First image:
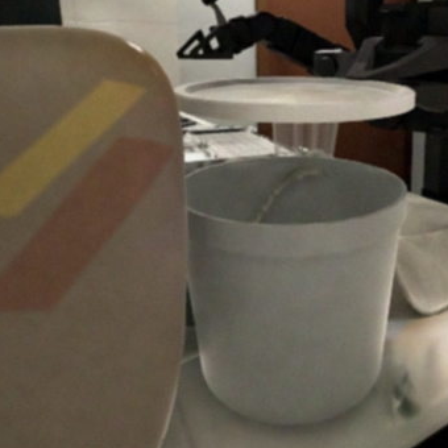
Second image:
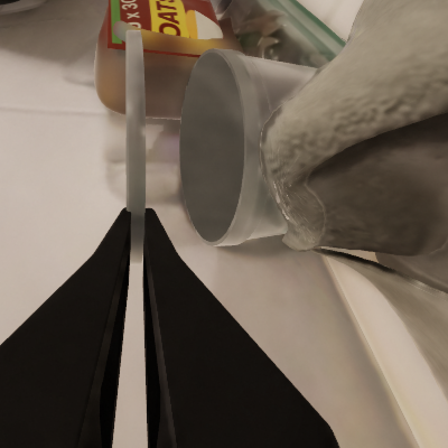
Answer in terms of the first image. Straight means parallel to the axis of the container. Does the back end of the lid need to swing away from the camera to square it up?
Yes

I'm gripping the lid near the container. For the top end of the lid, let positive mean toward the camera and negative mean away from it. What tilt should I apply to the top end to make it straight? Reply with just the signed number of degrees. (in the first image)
-4

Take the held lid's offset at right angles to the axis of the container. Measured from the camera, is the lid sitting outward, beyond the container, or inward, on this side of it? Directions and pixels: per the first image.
Outward

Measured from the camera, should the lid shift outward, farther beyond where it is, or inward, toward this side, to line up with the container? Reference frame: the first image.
Inward

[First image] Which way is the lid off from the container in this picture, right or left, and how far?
Right, 2.3 mm

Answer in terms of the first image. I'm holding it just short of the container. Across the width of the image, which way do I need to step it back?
To the left.
